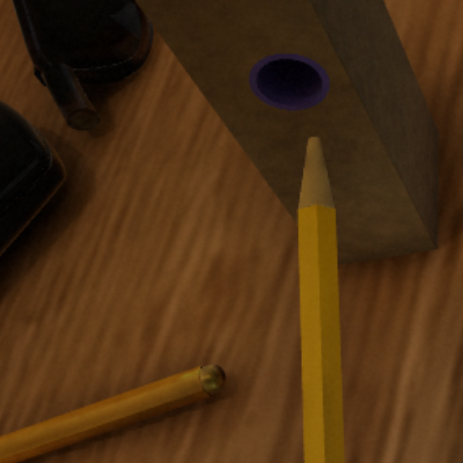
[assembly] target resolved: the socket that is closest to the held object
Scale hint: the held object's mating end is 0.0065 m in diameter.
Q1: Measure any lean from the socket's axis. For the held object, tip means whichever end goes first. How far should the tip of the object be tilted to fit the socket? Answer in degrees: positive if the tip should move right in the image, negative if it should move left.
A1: +6°
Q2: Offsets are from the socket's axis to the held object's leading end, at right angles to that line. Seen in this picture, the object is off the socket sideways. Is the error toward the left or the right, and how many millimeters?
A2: Toward the right, 5.4 mm
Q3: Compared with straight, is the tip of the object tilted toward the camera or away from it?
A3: The tip is tilted 9° toward the camera.
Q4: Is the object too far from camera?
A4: Yes
